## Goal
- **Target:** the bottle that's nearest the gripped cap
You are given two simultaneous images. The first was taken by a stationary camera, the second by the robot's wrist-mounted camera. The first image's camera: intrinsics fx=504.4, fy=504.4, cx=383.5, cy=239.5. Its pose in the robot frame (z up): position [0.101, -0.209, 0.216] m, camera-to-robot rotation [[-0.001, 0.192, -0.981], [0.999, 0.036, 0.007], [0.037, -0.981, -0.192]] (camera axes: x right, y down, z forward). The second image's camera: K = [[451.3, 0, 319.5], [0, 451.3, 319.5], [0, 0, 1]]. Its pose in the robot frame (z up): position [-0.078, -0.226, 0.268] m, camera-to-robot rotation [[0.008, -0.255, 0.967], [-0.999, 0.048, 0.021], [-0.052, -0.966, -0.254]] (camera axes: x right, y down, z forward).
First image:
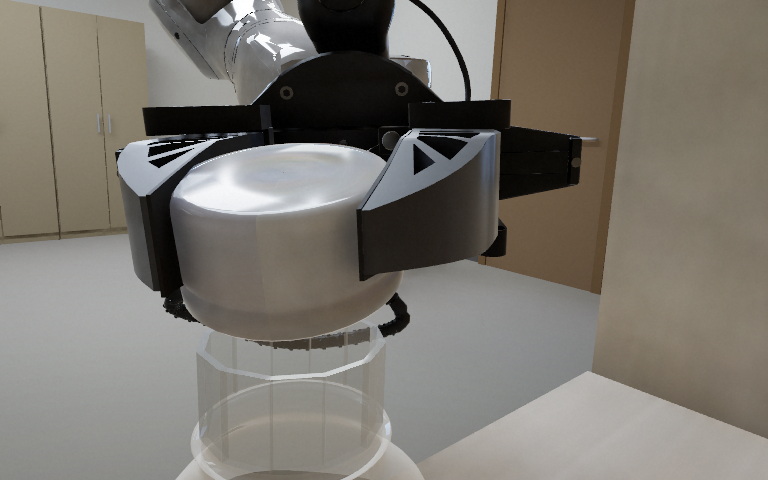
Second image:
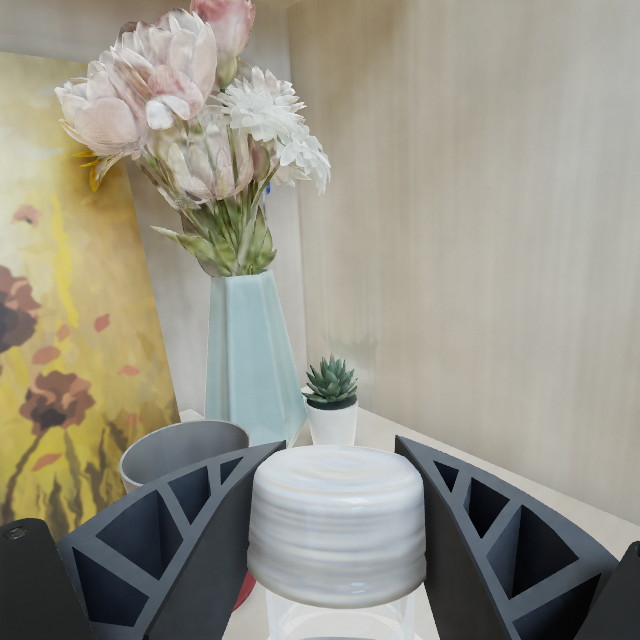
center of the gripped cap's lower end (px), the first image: [296, 275]
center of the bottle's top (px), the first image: [294, 337]
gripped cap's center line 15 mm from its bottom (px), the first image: [287, 203]
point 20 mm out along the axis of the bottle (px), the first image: [294, 235]
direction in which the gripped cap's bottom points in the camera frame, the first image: [0.03, 0.89, 0.46]
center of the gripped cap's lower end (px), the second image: [336, 556]
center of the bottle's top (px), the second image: [339, 591]
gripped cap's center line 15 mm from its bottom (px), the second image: [338, 489]
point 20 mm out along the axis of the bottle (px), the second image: [335, 519]
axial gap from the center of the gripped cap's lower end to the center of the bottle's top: 12 mm
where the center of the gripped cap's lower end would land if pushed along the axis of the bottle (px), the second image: [339, 598]
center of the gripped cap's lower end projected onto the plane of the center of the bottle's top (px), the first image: [296, 333]
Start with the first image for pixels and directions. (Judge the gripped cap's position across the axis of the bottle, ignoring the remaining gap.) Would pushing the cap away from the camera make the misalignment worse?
Yes
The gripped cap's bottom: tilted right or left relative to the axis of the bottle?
right
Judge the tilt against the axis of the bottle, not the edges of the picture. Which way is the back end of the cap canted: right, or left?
It's canted left.
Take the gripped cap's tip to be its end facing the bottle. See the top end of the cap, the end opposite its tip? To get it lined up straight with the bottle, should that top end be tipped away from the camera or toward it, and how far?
Away from the camera, 15 degrees.
